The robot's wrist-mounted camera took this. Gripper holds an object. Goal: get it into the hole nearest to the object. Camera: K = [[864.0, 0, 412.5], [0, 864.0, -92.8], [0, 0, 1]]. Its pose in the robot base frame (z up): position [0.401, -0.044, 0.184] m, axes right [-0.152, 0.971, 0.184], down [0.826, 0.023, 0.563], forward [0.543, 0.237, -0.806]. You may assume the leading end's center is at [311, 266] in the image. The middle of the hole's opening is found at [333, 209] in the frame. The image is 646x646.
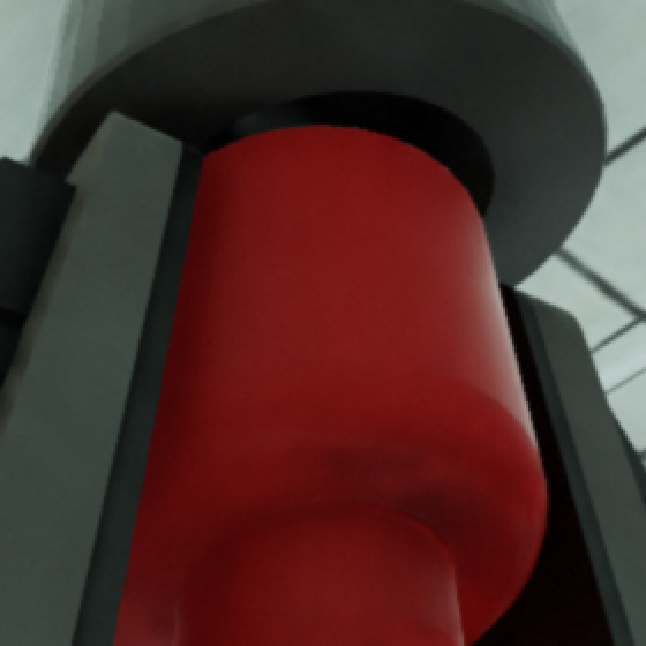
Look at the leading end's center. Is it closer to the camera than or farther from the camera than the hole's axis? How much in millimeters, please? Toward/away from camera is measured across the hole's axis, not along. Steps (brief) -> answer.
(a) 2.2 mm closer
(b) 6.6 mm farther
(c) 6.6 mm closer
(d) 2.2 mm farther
Leading end at [311, 266], hole at [333, 209]
Gap along the axis ≈ 6.7 mm
Pushed straight in, it lands at [305, 197]
Its miss has a component of 16.1 px closer to the camera
Scale that way ≈ 7.17 px/mm
Offset = 16.1 / 7.17 = 2.2 mm
Answer: a
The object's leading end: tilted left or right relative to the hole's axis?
right
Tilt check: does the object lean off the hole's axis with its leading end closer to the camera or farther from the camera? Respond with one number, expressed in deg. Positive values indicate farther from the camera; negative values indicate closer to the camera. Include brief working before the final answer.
If it were straight, the object would be seen about 57° from end-on
It's seen about 44° from end-on
Its tail end leans 57 - 44 = 13° closer to the camera, so its leading end points farther from the camera
Answer: 13
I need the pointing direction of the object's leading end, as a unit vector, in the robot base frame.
[0.21, 0.09, -0.97]
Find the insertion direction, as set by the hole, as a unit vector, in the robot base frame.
[0.00, 0.00, -1.00]
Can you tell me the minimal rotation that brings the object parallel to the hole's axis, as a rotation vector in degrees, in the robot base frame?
[-5, 12, 0]
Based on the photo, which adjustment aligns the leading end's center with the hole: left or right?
right
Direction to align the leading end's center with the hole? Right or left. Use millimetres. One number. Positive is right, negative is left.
2.3
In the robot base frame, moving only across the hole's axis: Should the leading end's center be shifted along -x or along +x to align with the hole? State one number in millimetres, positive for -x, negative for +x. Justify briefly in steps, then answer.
Move right ≈ 2.3 mm, along [-0.16, 0.99, 0.00]
Move farther from the camera ≈ 2.2 mm, along [0.99, 0.16, 0.00]
x: 2.3 × -0.16 + 2.2 × 0.99 = 1.8 mm
Answer: -1.8
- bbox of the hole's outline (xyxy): [161, 91, 493, 306]
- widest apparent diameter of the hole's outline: 338 px
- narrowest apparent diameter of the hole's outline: 207 px
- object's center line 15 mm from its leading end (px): [314, 442]
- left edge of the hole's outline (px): [162, 237]
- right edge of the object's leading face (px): [486, 244]
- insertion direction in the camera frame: [-0.18, -0.56, 0.81]
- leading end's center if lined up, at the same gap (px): [342, 277]
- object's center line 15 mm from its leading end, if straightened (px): [332, 470]
